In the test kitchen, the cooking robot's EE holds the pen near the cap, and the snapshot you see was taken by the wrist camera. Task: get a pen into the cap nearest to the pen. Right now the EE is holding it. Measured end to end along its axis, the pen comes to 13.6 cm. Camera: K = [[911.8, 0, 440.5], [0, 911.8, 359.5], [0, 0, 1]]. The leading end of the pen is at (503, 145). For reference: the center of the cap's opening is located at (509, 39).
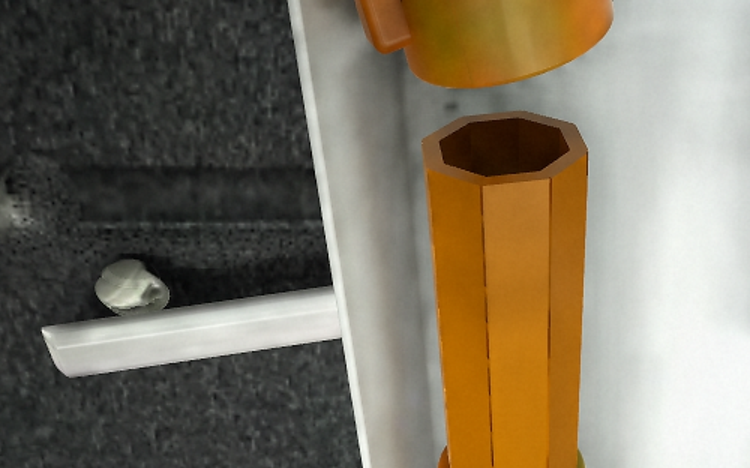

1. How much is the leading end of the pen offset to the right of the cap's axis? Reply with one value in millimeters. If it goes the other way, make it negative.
-2.3
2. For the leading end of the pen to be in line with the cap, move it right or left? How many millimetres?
Right, 2.3 mm
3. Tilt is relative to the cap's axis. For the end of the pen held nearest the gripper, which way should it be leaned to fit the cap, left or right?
right
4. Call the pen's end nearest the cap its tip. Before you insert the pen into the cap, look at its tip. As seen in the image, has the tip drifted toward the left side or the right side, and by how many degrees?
The right side, 11 degrees
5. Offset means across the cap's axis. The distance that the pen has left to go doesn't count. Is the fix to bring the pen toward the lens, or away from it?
Away from the lens, 3.0 mm.
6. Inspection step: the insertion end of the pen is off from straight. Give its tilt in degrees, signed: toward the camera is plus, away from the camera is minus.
-2°
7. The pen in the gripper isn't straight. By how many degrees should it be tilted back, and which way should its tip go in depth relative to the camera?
2°, tip toward the camera
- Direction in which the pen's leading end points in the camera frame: [-0.06, -0.78, -0.62]
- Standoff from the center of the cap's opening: 7.2 mm
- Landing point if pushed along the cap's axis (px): (483, 62)
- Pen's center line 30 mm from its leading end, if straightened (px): (563, 406)
